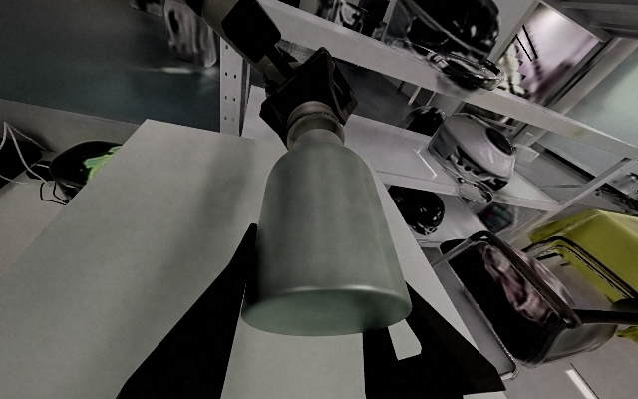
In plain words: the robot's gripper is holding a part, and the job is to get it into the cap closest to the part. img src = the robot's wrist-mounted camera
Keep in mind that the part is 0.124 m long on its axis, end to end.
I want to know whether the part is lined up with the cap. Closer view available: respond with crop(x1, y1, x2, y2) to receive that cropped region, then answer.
crop(120, 39, 480, 399)
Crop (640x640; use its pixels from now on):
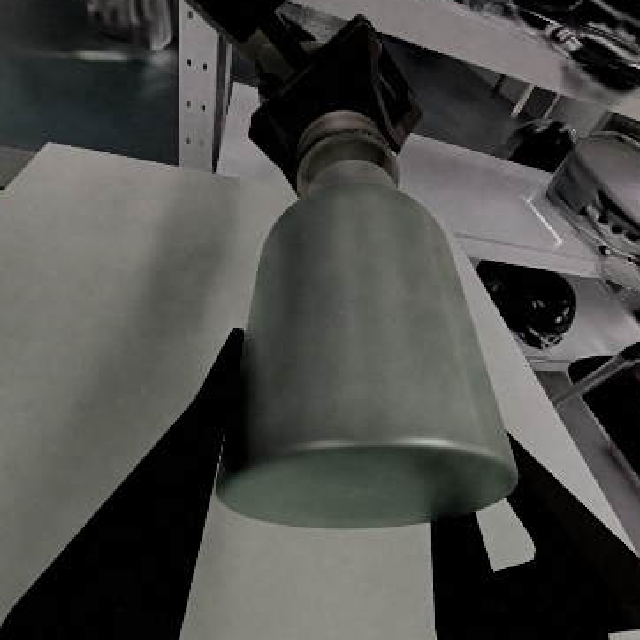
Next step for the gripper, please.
Tilt the part's rear end 6° to the right, pivoting on its leading end. Then guide it straight in.
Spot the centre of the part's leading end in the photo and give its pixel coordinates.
(352, 201)
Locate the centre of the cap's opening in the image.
(348, 183)
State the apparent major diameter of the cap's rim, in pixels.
95 px
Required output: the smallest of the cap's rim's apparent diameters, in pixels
85 px
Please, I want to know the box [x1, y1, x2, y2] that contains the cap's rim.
[300, 136, 394, 223]
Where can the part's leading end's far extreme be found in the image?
(360, 235)
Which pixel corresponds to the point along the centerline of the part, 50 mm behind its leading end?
(356, 279)
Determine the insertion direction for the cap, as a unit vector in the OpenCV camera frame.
[-0.12, -0.70, 0.71]
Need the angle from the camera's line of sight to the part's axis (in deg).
35°
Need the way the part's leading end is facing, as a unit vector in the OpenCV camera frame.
[-0.03, -0.74, 0.68]
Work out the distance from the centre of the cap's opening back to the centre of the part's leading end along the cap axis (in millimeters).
16.3 mm
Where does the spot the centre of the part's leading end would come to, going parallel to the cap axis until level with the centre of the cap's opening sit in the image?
(348, 183)
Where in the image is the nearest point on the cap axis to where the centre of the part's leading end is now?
(352, 201)
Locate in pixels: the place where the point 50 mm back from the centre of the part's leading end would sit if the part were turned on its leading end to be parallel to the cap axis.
(368, 273)
